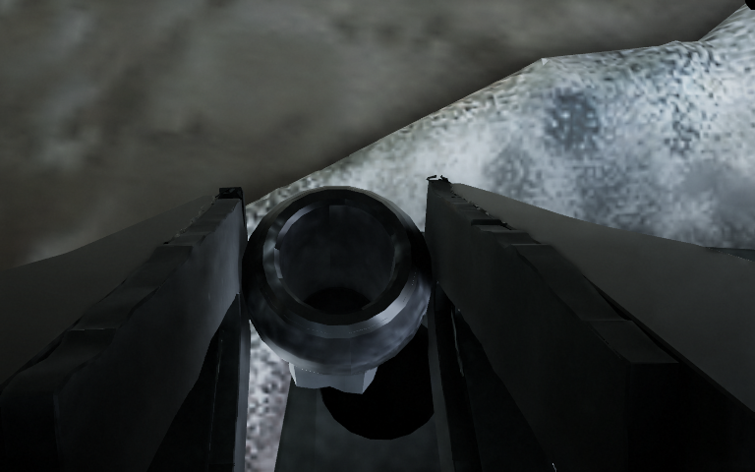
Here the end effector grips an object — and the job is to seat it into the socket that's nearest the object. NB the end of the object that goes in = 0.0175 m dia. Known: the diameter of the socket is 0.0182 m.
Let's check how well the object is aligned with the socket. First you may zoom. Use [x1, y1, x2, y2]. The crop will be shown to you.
[240, 82, 630, 472]
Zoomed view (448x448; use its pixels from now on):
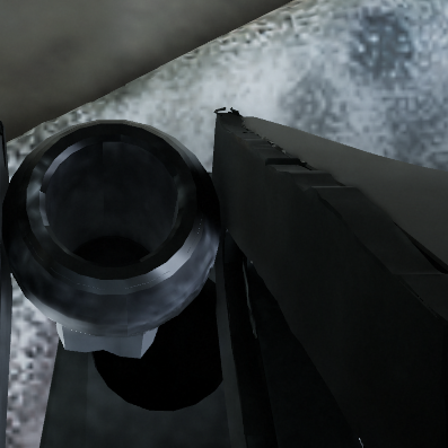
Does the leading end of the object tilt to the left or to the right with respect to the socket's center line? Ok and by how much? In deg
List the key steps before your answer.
Leading end at (110, 293)
20 mm back along its center line: (111, 231)
If it were straight, that would be at (109, 265)
The difference has a component of 1.7 px to the right
At about 9.98 px/mm, that's 1.7 / 9.98 = 0.2 mm
Its tail end leans asin(0.2 / 20) = 1° that way, so its leading end points to the left
Answer: 1° left
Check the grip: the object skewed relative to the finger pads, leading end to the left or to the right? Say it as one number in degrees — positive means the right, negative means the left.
0
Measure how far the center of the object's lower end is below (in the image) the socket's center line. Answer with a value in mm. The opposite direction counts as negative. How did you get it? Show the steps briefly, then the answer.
Leading end at (110, 293), socket at (163, 335)
Gap along the axis ≈ 6.5 mm
Pushed straight in, it lands at (111, 300)
Its miss has a component of 34.4 px toward the top of the picture
Scale that way ≈ 8.03 px/mm
Offset = 34.4 / 8.03 = 4.3 mm
Answer: -4.3
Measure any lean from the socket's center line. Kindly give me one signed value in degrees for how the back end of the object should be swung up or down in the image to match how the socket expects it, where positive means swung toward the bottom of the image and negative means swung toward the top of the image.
+10°
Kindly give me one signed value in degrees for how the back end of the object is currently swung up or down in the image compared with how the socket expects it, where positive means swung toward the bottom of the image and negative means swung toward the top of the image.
-10°
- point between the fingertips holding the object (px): (110, 174)
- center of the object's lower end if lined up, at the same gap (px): (165, 329)
